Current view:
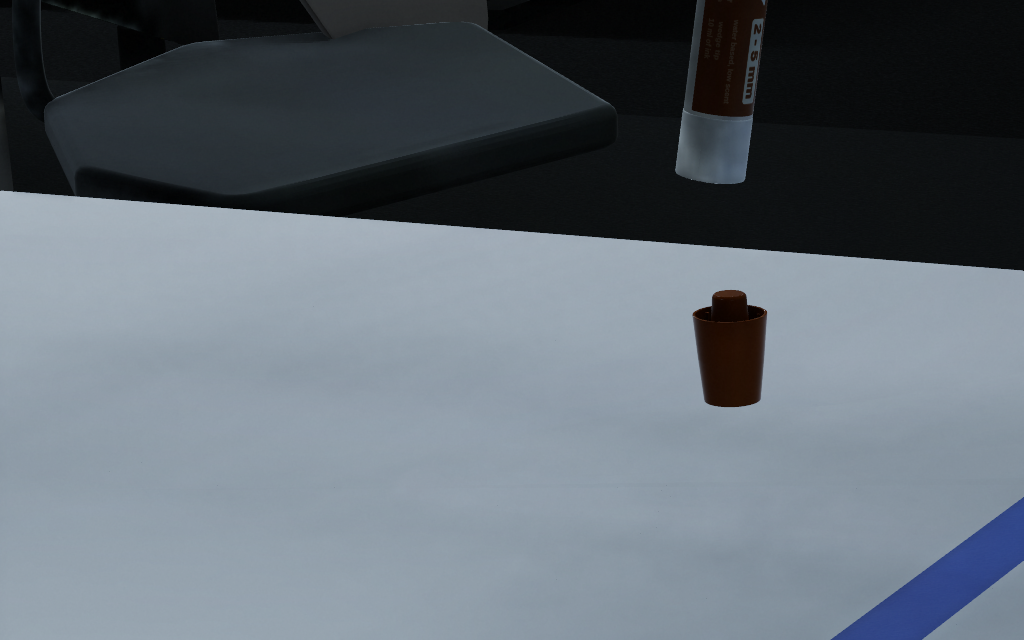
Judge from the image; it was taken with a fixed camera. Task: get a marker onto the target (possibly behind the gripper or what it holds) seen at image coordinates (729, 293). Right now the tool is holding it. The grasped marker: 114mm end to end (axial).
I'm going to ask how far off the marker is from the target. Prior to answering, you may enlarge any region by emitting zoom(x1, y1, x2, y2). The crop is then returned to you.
zoom(570, 70, 900, 400)
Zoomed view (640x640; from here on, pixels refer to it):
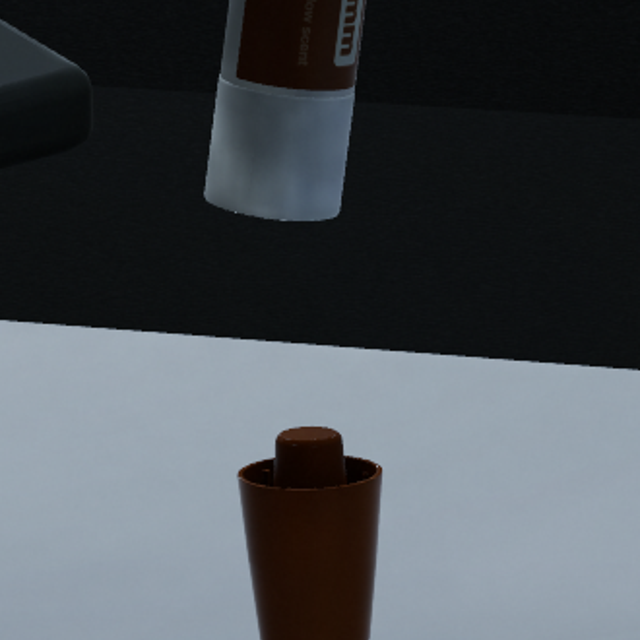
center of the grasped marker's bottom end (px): [271, 205]
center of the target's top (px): [308, 433]
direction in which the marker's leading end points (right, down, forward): [-0.11, 0.96, 0.24]
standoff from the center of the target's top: 31.4 mm
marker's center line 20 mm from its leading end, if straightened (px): [266, 54]
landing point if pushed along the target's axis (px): [279, 440]
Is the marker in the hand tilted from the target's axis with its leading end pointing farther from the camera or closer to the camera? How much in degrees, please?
closer, 1 degree
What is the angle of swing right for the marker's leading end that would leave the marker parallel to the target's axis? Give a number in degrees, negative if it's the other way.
9
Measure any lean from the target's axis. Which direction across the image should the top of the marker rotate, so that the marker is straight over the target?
Left
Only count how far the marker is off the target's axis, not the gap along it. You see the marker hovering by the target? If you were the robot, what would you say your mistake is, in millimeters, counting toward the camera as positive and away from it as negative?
+3.4 mm
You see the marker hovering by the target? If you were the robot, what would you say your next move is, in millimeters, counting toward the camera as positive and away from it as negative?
-3.4 mm
